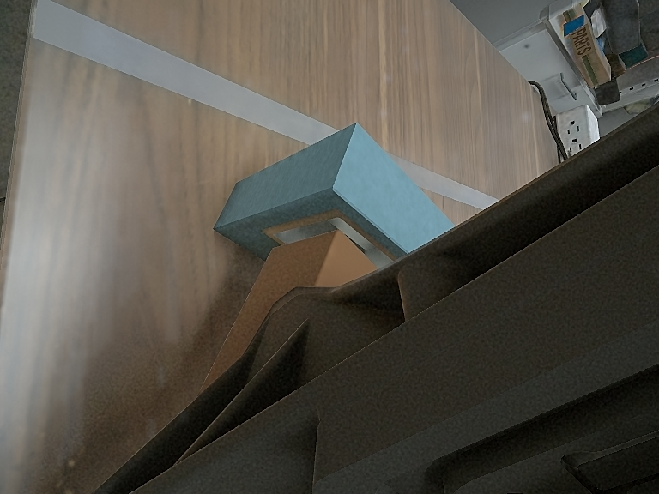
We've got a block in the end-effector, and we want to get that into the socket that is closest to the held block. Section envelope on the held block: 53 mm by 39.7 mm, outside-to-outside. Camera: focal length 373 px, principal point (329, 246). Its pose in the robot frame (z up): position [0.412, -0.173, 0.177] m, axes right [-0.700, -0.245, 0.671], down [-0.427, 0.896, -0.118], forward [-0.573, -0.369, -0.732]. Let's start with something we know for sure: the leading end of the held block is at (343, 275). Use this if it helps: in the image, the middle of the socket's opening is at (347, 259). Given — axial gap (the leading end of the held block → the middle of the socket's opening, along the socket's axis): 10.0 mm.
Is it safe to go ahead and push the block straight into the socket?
No. Tilt the block's tail end 2° right and 8° away from the camera, pivoting on its leading end. Move the block 0.0057 m away from the camera. Then push it straight in.

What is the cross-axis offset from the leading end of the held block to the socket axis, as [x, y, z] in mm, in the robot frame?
[-3.4, 0.3, -4.6]

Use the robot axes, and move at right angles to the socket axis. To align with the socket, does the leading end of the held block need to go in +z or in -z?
-z

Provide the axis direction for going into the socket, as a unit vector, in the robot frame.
[-0.08, -1.00, 0.00]

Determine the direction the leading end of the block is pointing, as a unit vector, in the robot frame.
[-0.20, -0.98, -0.09]

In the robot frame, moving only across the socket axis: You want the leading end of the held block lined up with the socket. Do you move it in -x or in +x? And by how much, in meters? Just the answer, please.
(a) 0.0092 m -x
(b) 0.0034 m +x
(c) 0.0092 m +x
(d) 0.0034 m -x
d

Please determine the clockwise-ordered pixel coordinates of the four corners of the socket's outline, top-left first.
(271, 234), (338, 216), (423, 285), (353, 289)

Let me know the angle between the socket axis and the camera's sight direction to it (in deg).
67

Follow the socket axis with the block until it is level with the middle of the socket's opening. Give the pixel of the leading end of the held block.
(349, 255)

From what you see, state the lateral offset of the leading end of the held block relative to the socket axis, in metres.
0.0058
